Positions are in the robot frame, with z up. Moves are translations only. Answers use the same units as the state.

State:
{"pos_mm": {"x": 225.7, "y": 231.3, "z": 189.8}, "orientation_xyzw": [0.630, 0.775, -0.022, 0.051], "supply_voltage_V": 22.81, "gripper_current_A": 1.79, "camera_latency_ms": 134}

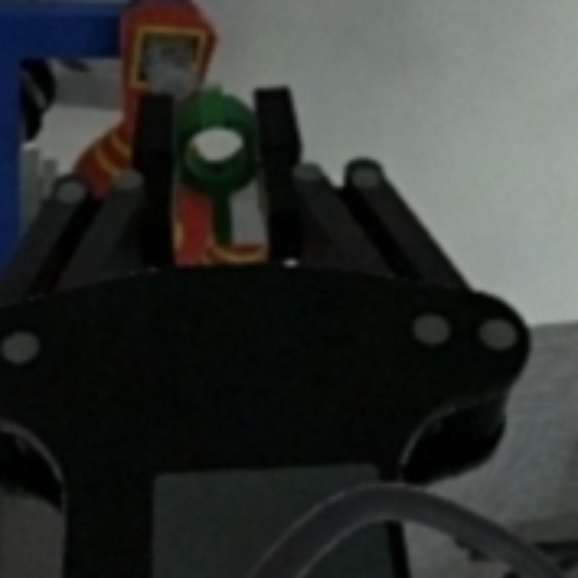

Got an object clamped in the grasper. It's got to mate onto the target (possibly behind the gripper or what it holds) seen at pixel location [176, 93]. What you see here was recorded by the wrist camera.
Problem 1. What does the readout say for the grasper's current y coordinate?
231.3 mm
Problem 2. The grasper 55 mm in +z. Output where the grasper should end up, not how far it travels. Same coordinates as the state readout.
{"x": 225.7, "y": 231.3, "z": 244.8}
